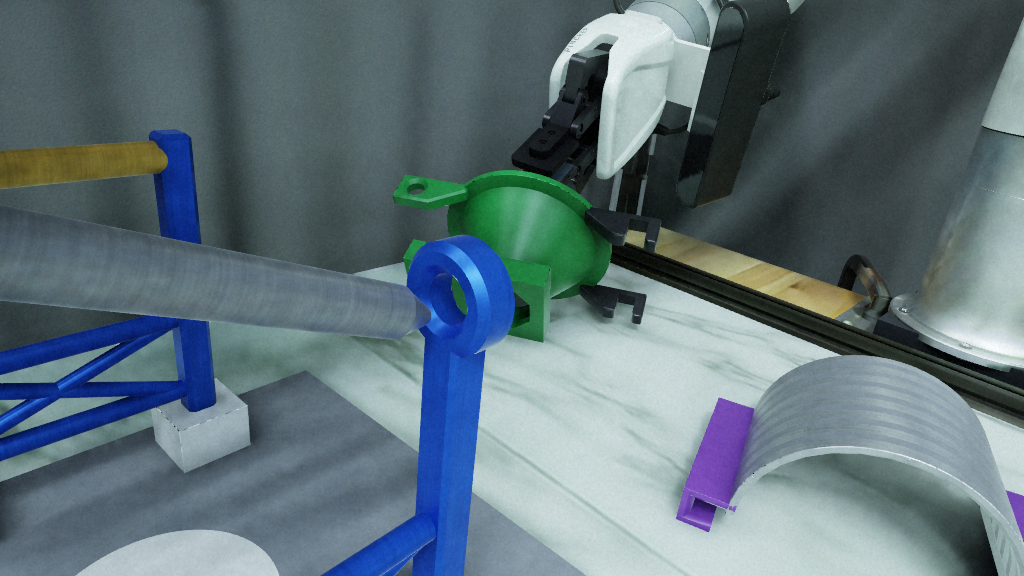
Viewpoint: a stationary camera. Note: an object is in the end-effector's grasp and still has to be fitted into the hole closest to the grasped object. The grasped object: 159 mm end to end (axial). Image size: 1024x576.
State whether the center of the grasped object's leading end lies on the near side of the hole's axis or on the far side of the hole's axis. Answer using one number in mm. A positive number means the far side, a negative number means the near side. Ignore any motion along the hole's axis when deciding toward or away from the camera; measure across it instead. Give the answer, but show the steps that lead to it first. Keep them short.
Leading end at (425, 316), hole at (440, 302)
Gap along the axis ≈ 4.1 mm
Pushed straight in, it lands at (438, 311)
Its miss has a component of 4.7 px to the far side
Scale that way ≈ 2.74 px/mm
Offset = 4.7 / 2.74 = 1.7 mm
Answer: 1.7

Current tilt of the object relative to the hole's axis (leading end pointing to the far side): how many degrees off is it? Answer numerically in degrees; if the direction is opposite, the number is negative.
13

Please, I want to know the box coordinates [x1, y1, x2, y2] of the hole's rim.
[416, 267, 465, 336]

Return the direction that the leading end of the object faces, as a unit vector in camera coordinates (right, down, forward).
[0.57, 0.14, 0.81]

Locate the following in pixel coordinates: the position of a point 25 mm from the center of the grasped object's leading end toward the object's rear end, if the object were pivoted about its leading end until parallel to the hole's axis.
(330, 349)
